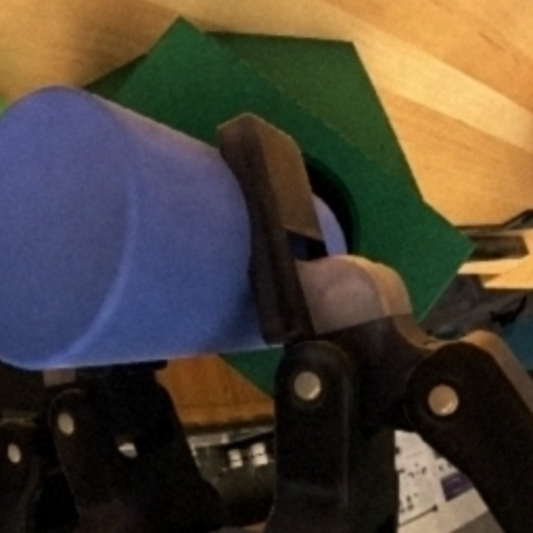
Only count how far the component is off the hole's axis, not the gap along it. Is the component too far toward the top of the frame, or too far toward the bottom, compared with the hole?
Too far toward the bottom
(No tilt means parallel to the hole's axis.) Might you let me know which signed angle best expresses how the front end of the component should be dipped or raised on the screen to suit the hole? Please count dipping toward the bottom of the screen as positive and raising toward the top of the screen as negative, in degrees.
-6°
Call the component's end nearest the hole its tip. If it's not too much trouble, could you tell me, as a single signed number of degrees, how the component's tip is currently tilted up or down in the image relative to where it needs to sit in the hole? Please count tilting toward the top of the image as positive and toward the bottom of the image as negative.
-6°
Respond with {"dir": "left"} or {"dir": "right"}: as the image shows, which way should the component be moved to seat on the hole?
{"dir": "right"}
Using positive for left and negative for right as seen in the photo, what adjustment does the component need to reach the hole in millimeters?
-1.1 mm
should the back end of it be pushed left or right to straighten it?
right
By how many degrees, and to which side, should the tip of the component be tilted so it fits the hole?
25° to the left
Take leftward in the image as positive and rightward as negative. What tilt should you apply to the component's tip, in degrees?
25°
